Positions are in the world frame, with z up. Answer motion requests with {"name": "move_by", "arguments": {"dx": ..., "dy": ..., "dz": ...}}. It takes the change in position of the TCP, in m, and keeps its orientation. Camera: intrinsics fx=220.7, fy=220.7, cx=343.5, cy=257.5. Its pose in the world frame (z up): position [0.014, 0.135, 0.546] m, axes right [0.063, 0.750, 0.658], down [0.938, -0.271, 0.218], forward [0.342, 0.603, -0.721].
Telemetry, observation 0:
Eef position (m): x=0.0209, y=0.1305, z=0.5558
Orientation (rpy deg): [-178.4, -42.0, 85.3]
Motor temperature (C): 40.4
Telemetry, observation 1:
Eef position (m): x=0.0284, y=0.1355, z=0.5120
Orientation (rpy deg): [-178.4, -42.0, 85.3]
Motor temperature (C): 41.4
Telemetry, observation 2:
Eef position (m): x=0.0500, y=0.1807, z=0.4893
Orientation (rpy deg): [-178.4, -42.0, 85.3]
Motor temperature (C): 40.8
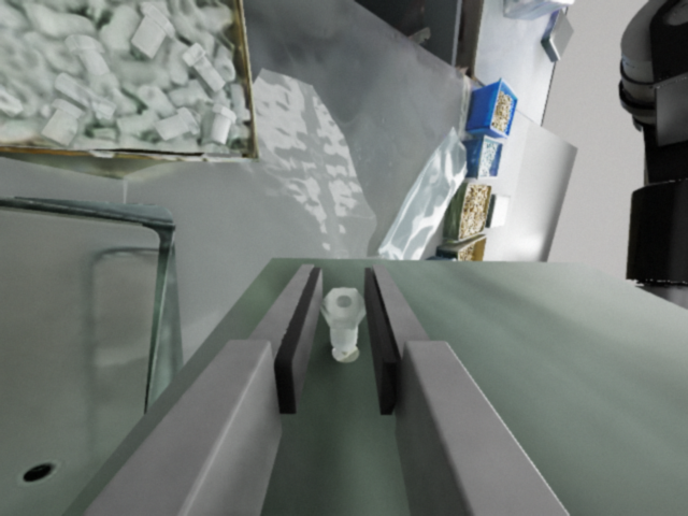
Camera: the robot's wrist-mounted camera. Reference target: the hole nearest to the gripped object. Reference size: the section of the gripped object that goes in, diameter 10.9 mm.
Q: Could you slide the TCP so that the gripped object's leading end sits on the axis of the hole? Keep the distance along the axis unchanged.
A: {"name": "move_by", "arguments": {"dx": 0.0003, "dy": -0.0019, "dz": 0.0033}}
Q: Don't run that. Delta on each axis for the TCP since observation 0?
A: x=0.0291, y=0.0502, z=-0.0665
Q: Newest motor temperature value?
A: 40.8 C
